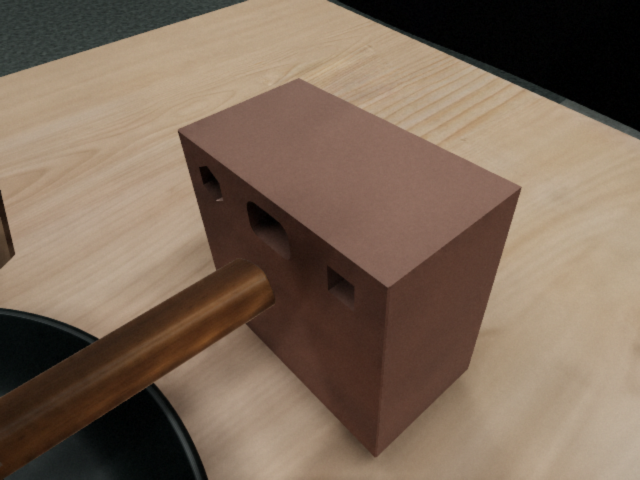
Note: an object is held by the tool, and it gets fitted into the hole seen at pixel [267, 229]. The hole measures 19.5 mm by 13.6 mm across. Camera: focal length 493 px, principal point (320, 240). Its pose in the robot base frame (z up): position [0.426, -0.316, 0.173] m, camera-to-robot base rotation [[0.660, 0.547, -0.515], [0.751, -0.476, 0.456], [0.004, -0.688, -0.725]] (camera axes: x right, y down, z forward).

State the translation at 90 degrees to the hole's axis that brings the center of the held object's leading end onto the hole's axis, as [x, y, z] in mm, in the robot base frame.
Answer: [-12.2, 0.0, 0.4]
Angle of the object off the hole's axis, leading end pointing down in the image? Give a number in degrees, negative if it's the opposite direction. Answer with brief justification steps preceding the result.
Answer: Leading end at (259, 278)
50 mm back along its center line: (66, 399)
If it were straight, that would be at (67, 400)
The difference has a component of 1.4 px up in the image
At about 4.77 px/mm, that's 1.4 / 4.77 = 0.3 mm
Its back end leans asin(0.3 / 50) = 0° that way
So: 0
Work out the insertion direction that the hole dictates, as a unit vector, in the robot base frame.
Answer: [0.00, 1.00, 0.00]
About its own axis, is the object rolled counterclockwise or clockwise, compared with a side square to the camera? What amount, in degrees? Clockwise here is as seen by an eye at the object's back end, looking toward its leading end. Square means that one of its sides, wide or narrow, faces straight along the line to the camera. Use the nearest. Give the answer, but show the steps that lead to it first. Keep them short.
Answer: Across its leading end, its midline runs from (253, 261) to (265, 294)
Square to the camera, that would run from (249, 260) to (270, 295)
So it's rolled about 33° clockwise
So: Clockwise, 33 degrees
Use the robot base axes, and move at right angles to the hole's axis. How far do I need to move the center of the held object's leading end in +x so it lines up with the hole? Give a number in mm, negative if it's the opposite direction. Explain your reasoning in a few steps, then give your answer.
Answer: Move down in the image ≈ -9.9 mm, along [0.79, 0.00, -0.61]
Move away from the camera ≈ 7.2 mm, along [-0.61, 0.00, -0.79]
x: -9.9 × 0.79 + 7.2 × -0.61 = -12.2 mm
So: -12.2
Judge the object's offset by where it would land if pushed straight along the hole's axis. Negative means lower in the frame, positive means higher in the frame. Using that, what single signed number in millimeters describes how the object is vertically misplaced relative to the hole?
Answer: -9.9 mm
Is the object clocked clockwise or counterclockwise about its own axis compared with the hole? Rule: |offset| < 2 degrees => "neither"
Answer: Counterclockwise
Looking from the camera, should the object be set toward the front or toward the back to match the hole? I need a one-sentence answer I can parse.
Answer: It should be set toward the back.
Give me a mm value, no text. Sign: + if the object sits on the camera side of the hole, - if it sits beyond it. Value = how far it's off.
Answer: 7.2
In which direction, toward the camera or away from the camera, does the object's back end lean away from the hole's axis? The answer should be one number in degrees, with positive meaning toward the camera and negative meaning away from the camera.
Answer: 0
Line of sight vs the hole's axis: 67 degrees
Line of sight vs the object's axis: 71 degrees
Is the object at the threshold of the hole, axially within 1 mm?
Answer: No
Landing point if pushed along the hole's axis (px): (295, 255)
